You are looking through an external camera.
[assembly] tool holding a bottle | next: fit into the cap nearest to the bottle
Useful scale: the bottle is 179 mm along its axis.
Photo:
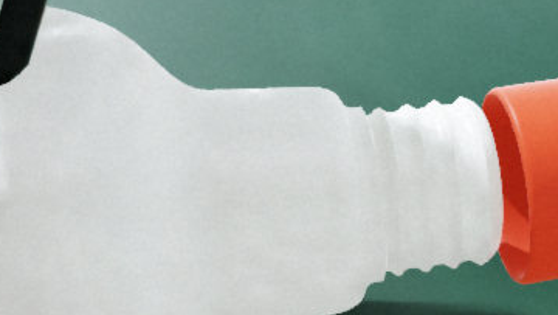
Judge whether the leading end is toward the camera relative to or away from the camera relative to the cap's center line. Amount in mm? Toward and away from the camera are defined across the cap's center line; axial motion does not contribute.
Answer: Toward, 1.9 mm

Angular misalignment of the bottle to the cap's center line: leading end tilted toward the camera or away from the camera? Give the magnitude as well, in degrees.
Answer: Away, 1 degree

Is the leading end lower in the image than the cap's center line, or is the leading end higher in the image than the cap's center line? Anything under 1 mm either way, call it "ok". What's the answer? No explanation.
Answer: Higher

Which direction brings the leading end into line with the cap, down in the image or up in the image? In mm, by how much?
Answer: Down, 1.5 mm

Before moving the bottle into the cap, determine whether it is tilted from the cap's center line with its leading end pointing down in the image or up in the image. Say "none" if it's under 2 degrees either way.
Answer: none

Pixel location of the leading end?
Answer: (483, 179)

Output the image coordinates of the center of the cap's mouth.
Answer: (503, 187)

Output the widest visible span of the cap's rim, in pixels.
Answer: 182 px

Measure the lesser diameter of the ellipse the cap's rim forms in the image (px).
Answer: 41 px

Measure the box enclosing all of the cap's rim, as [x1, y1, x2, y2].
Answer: [481, 96, 529, 277]

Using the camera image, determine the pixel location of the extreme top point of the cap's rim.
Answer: (490, 96)

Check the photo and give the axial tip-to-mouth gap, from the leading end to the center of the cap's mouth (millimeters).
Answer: 3.2 mm

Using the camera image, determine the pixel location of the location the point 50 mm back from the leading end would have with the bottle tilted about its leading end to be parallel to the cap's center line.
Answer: (141, 232)

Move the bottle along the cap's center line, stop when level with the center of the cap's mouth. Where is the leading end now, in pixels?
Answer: (505, 176)
